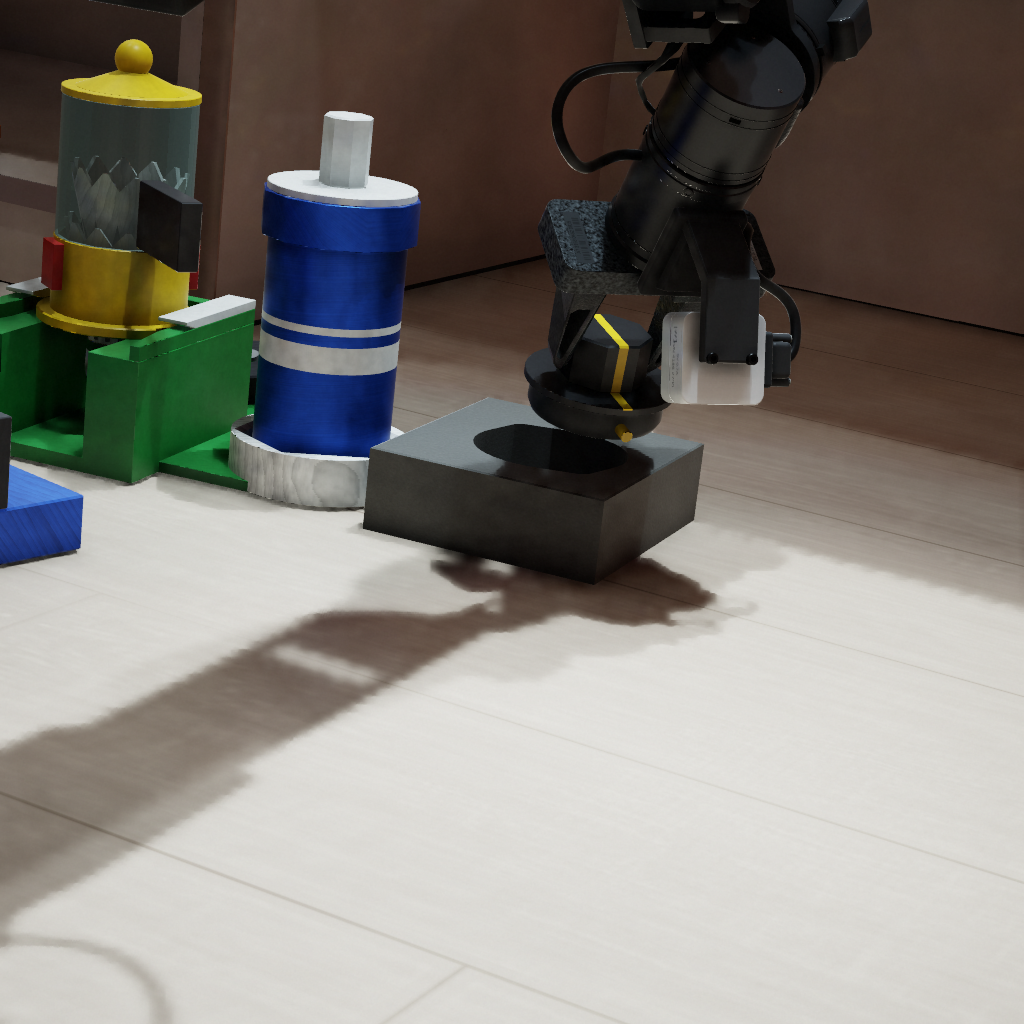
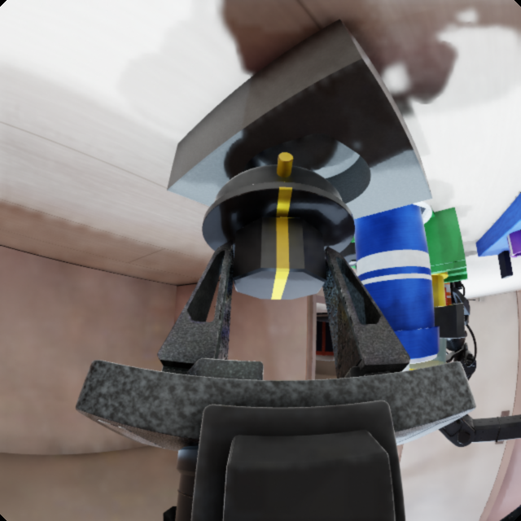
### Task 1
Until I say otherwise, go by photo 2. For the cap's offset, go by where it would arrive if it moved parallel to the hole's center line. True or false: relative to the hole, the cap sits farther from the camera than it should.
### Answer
False
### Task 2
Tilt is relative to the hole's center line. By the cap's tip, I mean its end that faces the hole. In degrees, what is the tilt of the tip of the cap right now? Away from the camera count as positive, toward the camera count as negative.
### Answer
+9.7°
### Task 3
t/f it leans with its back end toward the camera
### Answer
true
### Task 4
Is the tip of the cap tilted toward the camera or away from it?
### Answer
away
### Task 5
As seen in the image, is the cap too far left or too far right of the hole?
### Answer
Too far left
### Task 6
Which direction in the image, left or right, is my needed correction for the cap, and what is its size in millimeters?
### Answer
Right, 16.9 mm
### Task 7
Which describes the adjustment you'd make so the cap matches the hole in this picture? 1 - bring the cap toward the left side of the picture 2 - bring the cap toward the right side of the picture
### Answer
2
